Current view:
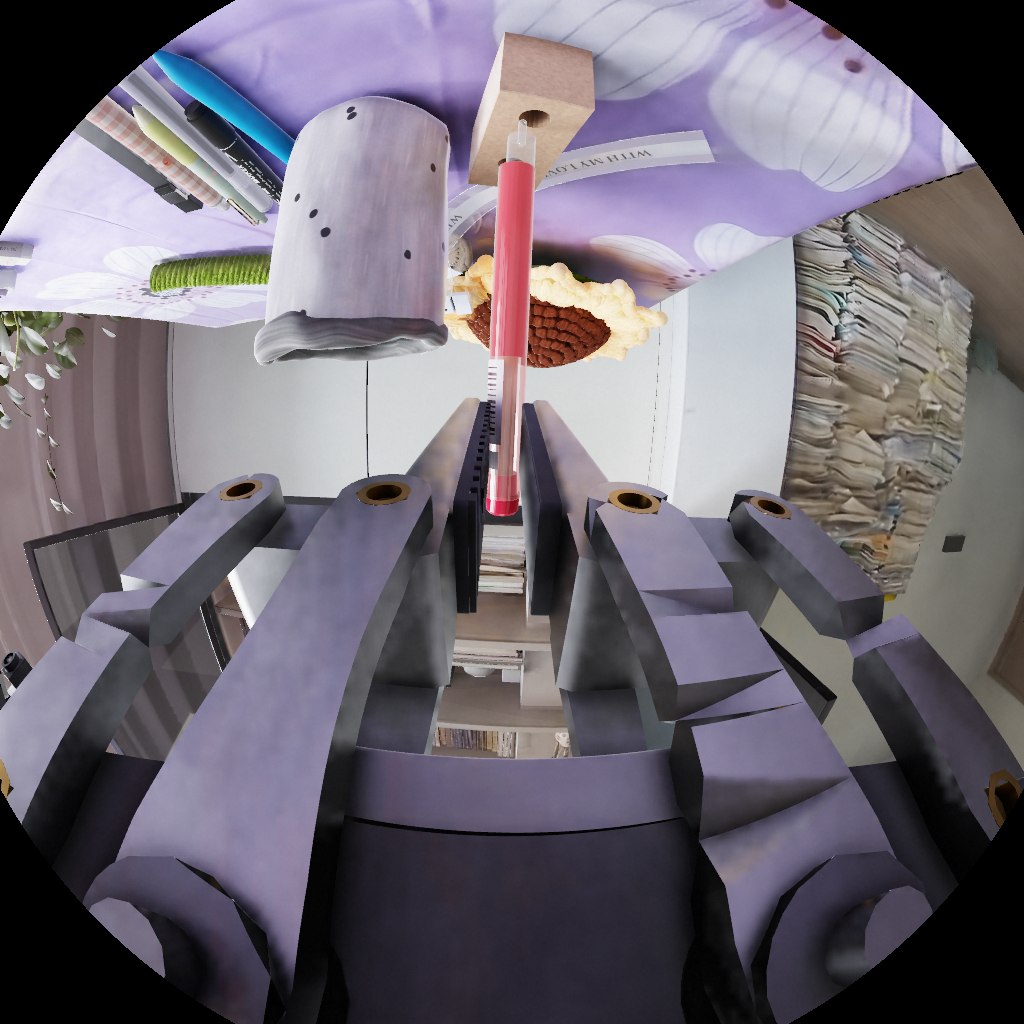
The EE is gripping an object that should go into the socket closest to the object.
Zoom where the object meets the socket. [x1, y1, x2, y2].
[470, 90, 580, 200]
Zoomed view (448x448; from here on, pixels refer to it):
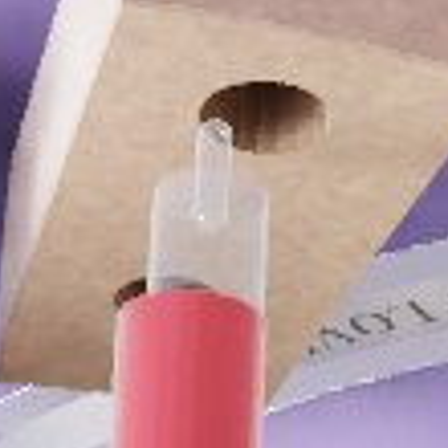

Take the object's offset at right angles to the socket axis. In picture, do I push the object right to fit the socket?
Yes

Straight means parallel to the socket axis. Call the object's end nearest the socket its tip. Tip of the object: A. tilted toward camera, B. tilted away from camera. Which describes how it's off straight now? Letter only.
A

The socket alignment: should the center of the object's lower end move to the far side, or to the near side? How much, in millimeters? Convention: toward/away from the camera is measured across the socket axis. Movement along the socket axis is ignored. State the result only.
near side, 0.6 mm

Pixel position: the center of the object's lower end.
[215, 121]

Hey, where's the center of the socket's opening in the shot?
[265, 118]

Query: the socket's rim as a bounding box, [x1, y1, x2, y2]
[198, 81, 332, 153]

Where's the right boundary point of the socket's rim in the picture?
[332, 122]

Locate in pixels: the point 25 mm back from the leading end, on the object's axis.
[202, 388]

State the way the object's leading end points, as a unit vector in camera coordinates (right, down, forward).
[0.04, -0.94, -0.34]

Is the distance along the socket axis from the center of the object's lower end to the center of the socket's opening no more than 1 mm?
yes

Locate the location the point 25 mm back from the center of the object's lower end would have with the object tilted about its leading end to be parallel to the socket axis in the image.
[202, 378]

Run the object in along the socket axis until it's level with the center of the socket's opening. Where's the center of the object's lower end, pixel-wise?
[215, 120]
